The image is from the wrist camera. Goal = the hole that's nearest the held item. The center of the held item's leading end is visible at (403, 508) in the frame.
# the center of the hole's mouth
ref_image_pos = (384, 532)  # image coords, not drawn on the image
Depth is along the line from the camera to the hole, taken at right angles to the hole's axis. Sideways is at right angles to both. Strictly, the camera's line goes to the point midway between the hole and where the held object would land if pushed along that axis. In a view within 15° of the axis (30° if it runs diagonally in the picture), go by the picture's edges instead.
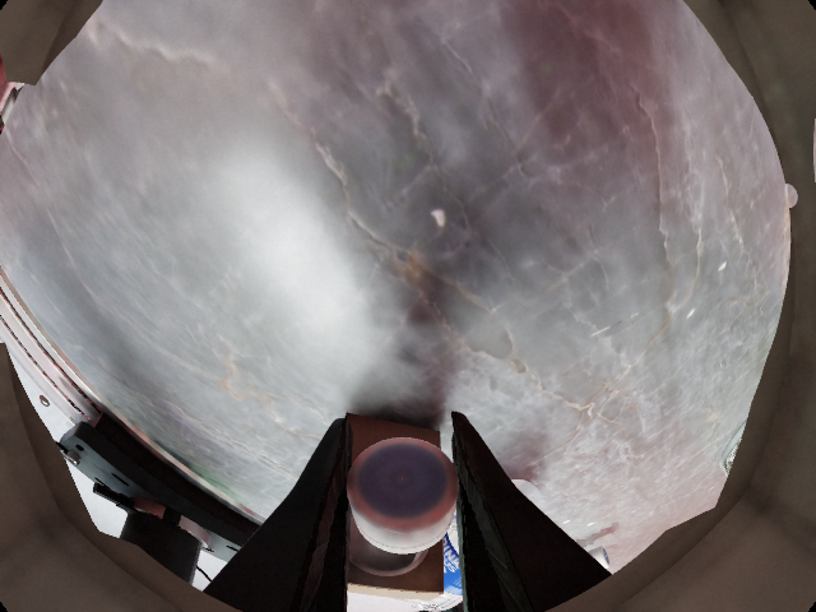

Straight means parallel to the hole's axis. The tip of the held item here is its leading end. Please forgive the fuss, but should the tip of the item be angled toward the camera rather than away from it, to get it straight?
Yes
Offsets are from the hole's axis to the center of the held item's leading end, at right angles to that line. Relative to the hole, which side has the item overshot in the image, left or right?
Right
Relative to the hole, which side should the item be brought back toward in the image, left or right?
Left
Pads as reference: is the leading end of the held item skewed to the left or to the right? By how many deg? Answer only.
Right, 1 degree
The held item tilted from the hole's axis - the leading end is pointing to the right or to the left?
Right
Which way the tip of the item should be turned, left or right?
It should be turned to the left.
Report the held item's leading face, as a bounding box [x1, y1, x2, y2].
[353, 467, 453, 553]
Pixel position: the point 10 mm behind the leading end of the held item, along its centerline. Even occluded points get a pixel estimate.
(403, 494)
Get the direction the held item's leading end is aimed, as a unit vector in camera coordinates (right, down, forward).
[0.01, 0.84, 0.54]
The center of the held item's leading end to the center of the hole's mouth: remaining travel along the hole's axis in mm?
27.4 mm
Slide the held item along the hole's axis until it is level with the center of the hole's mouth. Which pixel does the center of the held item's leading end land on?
(384, 537)
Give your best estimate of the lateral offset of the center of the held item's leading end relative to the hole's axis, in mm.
2.0 mm
